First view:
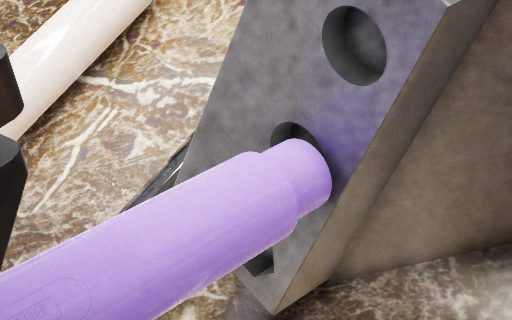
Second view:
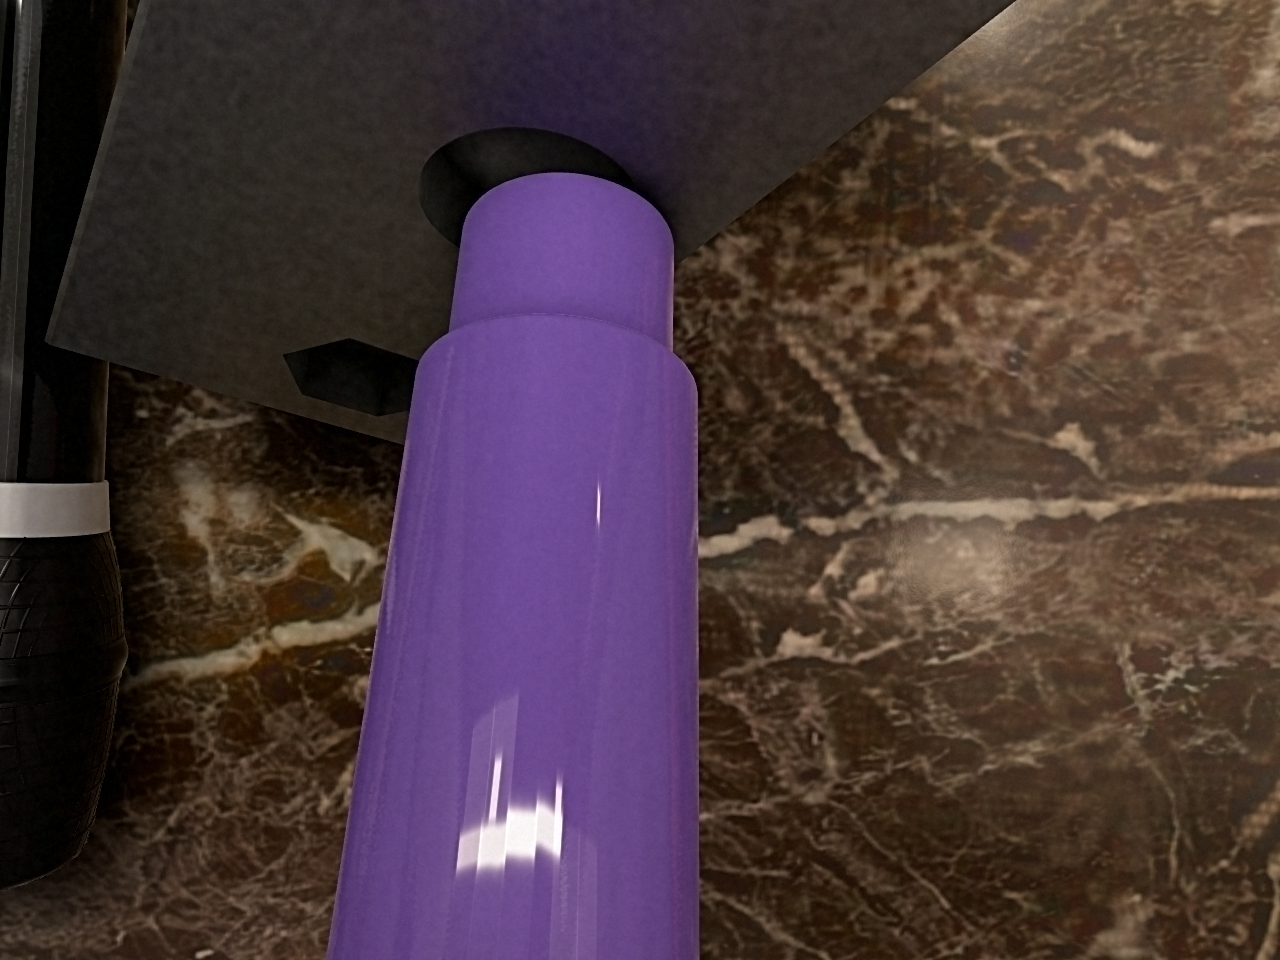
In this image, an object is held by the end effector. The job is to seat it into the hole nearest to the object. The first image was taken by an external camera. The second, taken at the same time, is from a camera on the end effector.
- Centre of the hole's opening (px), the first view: (297, 157)
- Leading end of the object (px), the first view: (305, 171)
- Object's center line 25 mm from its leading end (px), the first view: (254, 200)
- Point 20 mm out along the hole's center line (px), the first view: (257, 179)
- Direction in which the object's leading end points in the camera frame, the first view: [0.69, -0.37, 0.62]
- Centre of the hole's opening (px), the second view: (530, 206)
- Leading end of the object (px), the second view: (569, 238)
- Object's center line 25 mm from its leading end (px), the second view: (555, 424)
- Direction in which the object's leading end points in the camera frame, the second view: [0.03, -0.92, 0.40]
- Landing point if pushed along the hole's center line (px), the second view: (570, 228)
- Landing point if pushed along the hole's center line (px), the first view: (308, 170)

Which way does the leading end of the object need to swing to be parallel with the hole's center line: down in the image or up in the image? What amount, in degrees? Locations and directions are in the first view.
0°

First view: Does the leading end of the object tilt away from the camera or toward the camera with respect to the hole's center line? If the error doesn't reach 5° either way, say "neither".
neither

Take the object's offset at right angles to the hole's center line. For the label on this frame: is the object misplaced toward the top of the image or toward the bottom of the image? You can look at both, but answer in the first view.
Bottom

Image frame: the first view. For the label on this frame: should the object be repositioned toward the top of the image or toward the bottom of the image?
Top

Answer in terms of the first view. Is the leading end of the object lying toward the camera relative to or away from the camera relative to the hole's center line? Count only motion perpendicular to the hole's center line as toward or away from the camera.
Toward

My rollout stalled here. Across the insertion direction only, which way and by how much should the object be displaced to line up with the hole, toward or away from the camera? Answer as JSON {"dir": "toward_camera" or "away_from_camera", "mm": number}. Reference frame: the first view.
{"dir": "away_from_camera", "mm": 1.6}

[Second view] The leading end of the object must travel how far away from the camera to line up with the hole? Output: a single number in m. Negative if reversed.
-0.0033

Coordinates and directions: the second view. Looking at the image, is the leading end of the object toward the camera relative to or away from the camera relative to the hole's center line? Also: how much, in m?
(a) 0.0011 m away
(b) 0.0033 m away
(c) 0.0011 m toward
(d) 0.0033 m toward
b
